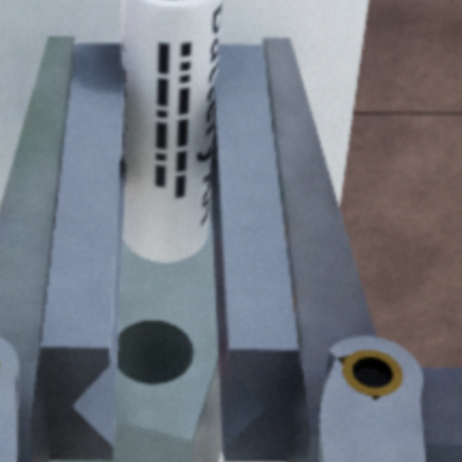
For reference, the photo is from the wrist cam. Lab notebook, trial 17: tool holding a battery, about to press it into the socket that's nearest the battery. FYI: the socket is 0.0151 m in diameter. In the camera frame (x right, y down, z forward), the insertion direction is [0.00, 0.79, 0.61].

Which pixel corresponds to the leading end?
[164, 238]

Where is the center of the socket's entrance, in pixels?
[152, 351]

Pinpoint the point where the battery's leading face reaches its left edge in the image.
[123, 237]

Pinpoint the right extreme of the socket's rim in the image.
[193, 352]

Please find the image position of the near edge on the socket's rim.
[151, 384]

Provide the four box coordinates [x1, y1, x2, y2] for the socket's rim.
[111, 320, 193, 384]

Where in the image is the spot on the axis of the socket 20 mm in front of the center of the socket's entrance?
[154, 276]

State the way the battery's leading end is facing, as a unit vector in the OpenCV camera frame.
[-0.01, 0.79, 0.61]

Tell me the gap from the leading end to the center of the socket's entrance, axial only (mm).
33.9 mm

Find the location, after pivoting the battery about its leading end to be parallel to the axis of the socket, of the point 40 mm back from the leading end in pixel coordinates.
[169, 39]

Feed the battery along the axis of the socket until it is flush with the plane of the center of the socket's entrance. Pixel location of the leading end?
[161, 372]

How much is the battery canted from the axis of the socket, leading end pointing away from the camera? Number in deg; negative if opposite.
-0.4

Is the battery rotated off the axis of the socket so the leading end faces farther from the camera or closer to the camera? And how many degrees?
Closer, 0.4 degrees

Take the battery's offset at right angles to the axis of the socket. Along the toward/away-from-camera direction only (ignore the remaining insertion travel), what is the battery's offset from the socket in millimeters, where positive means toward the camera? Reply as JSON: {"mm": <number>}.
{"mm": 4.8}
